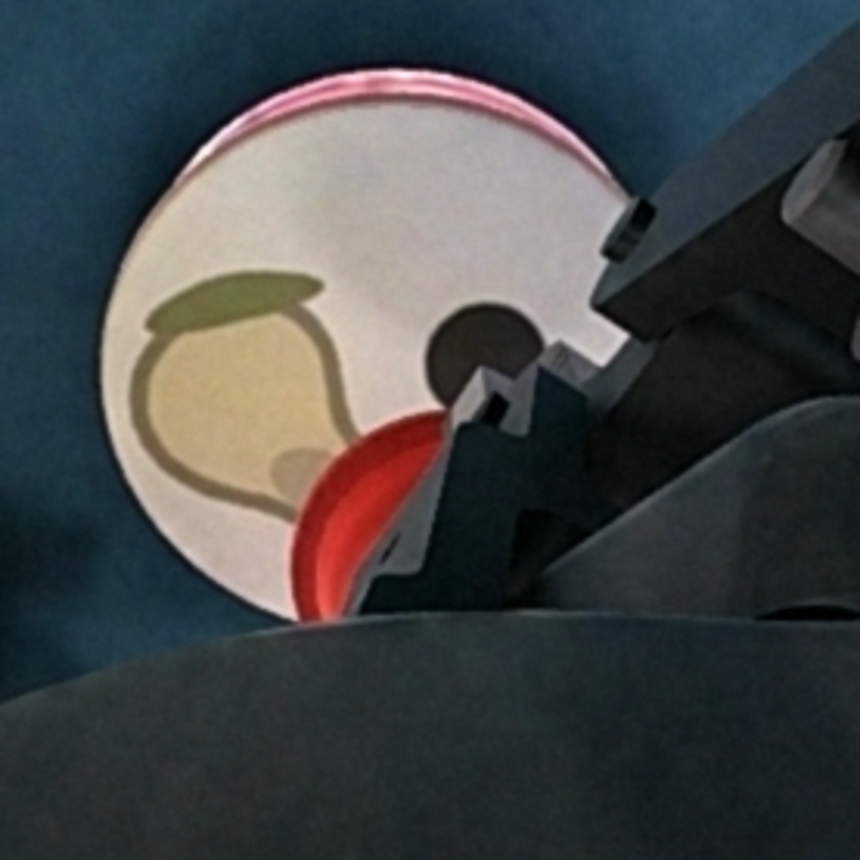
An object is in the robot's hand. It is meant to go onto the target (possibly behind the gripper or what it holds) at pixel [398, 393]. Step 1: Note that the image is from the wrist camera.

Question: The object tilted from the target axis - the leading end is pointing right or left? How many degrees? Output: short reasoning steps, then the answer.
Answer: Leading end at (448, 561)
10 mm back along its center line: (462, 596)
If it were straight, that would be at (451, 611)
The difference has a component of 11.7 px right
At about 9.91 px/mm, that's 11.7 / 9.91 = 1.2 mm
Its back end leans asin(1.2 / 10) = 7° that way, so its leading end points left
Answer: Left, 7 degrees
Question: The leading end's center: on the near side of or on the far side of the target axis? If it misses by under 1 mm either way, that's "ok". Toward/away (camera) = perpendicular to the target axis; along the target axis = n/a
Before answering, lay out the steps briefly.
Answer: Leading end at (448, 561), target at (398, 393)
Gap along the axis ≈ 34.5 mm
Pushed straight on, it lands at (439, 418)
Its miss has a component of 26.8 px to the far side
Scale that way ≈ 7.42 px/mm
Offset = 26.8 / 7.42 = 3.6 mm
Answer: Far side
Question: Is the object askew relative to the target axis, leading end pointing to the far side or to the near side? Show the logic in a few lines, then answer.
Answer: Leading end at (448, 561)
10 mm back along its center line: (462, 596)
If it were straight, that would be at (451, 611)
The difference has a component of 13.6 px to the near side
At about 8.45 px/mm, that's 13.6 / 8.45 = 1.6 mm
Its back end leans asin(1.6 / 10) = 9° that way, so its leading end points to the far side
Answer: Far side
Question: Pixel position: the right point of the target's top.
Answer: (691, 381)
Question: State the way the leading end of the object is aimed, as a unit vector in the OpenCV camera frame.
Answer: [-0.16, -0.32, 0.93]
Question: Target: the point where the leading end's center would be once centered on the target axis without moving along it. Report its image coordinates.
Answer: (401, 533)
